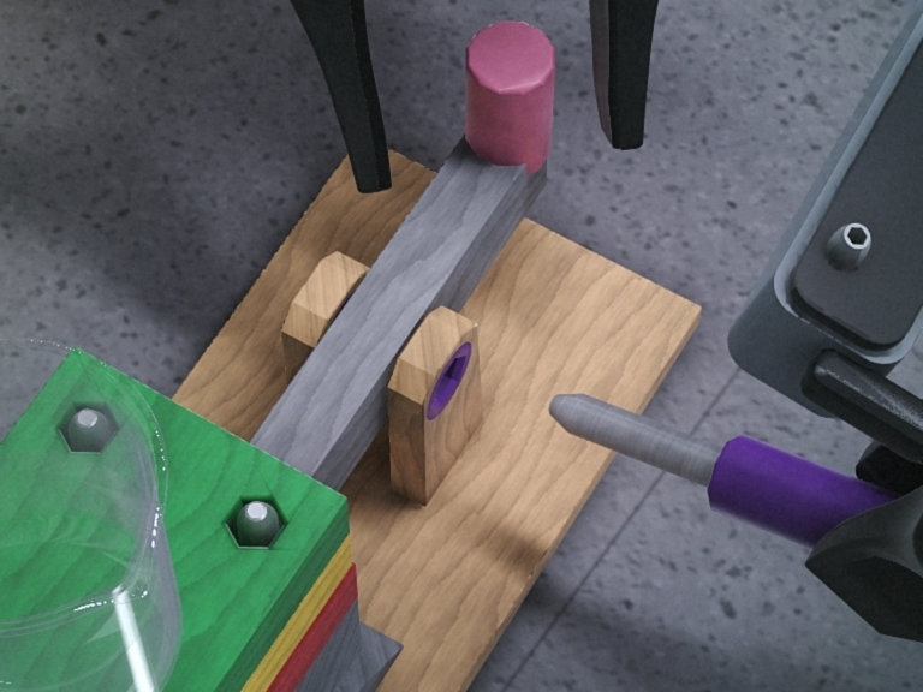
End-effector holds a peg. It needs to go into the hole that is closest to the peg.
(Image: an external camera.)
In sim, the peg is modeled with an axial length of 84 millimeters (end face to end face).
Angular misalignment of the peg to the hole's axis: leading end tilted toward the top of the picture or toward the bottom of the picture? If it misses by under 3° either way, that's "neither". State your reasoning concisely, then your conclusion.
Leading end at [552, 404]
50 mm back along its center line: [791, 497]
If it were straight, that would be at [787, 527]
The difference has a component of 28.6 px toward the top of the picture
At about 5.45 px/mm, that's 28.6 / 5.45 = 5.2 mm
Its back end leans asin(5.2 / 50) = 6° that way, so its leading end points toward the bottom of the picture
So: Down
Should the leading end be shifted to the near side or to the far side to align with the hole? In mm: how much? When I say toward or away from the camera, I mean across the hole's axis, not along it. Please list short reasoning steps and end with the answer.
Leading end at [552, 404], hole at [448, 380]
Gap along the axis ≈ 21.7 mm
Pushed straight in, it lands at [454, 352]
Its miss has a component of 8.1 px to the near side
Scale that way ≈ 1.25 px/mm
Offset = 8.1 / 1.25 = 6.5 mm
So: Far side, 6.5 mm
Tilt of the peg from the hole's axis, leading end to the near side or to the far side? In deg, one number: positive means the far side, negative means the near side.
9
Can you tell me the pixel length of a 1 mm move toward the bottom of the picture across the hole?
5.2
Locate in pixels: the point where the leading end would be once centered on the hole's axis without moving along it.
[546, 432]
